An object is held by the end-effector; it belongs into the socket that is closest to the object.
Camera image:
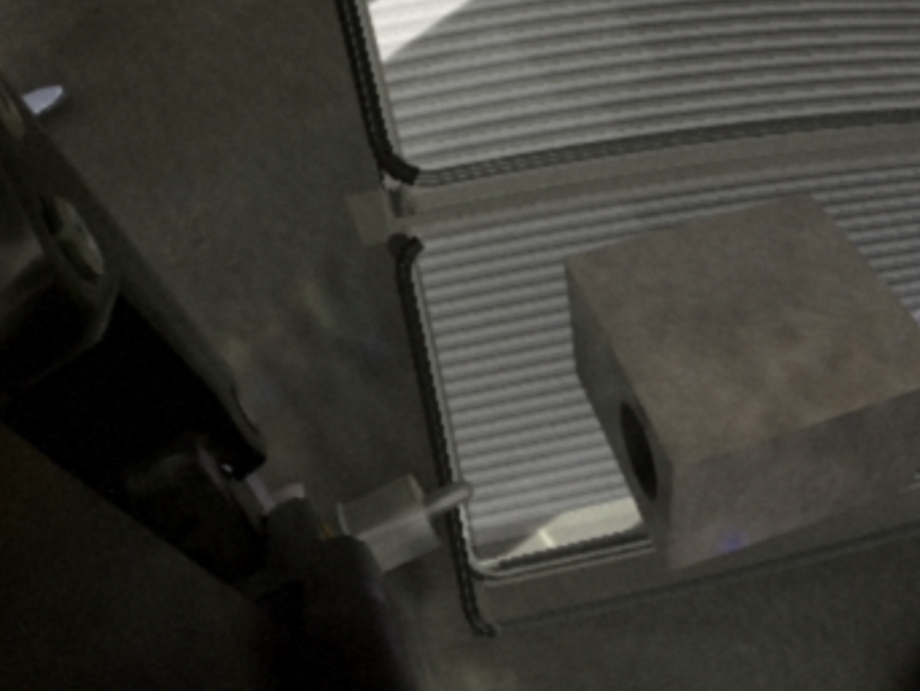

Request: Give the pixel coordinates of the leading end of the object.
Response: (473, 485)
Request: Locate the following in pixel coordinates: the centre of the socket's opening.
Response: (638, 451)
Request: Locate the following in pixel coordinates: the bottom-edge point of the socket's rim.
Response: (652, 500)
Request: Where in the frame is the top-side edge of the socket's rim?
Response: (623, 402)
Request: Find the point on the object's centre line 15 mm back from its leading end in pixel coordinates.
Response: (388, 527)
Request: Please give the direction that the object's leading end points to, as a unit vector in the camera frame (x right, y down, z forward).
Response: [0.88, -0.44, -0.18]
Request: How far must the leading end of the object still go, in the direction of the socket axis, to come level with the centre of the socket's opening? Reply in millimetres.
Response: 27.6 mm
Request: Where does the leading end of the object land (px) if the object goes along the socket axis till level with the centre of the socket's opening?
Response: (637, 435)
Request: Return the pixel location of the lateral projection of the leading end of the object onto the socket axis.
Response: (477, 500)
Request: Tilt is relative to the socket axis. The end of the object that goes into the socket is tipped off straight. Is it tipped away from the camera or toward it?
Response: toward
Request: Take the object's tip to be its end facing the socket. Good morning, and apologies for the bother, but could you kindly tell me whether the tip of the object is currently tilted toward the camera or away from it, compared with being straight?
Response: Toward
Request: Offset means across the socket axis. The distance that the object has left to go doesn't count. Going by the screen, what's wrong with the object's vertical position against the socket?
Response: It's high
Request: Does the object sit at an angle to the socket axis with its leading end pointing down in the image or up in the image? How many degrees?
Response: up, 9°
